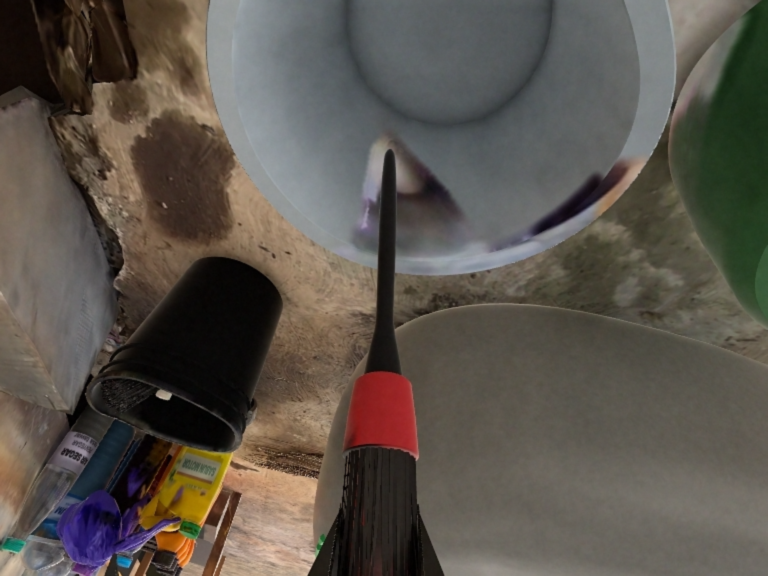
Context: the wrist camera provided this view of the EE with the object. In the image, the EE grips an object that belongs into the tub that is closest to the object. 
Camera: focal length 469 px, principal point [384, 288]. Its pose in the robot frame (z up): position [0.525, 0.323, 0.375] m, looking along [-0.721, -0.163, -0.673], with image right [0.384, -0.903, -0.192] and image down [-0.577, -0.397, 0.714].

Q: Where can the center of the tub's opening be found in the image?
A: [419, 122]
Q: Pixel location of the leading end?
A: [389, 151]
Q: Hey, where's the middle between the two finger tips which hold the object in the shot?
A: [379, 507]
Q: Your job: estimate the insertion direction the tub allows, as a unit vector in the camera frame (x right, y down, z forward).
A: [0.19, -0.71, 0.67]
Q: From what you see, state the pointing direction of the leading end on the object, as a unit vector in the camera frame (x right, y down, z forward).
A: [0.03, -0.81, 0.59]
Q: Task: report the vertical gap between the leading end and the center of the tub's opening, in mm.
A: 16.8
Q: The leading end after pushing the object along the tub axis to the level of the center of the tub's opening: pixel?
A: [395, 135]
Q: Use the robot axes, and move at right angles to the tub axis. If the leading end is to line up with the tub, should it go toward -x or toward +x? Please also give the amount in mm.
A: 13.1 mm +x
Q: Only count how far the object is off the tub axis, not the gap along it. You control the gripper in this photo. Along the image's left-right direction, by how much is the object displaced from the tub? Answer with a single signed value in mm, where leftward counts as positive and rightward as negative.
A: +9.8 mm
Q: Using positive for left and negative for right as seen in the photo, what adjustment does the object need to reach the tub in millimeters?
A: -9.8 mm
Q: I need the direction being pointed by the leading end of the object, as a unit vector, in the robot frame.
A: [0.05, 0.20, -0.98]
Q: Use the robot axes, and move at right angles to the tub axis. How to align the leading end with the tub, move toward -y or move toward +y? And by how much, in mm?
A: 8.0 mm -y
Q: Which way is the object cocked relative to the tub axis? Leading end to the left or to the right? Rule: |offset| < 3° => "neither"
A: left
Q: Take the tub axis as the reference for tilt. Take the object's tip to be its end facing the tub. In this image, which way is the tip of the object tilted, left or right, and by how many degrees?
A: Left, 11 degrees
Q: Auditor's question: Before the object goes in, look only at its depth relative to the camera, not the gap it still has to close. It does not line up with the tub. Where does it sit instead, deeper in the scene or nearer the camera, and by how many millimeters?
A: Deeper in the scene, 11.8 mm
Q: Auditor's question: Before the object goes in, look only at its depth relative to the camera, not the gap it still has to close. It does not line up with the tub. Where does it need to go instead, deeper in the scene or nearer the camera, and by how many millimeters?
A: Nearer the camera, 11.8 mm
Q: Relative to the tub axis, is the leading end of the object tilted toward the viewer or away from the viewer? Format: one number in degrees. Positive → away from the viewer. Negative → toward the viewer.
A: -4
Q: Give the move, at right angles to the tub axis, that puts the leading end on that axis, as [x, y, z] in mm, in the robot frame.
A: [13.1, -8.0, 0.0]
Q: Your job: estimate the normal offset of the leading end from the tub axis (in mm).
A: 15.4
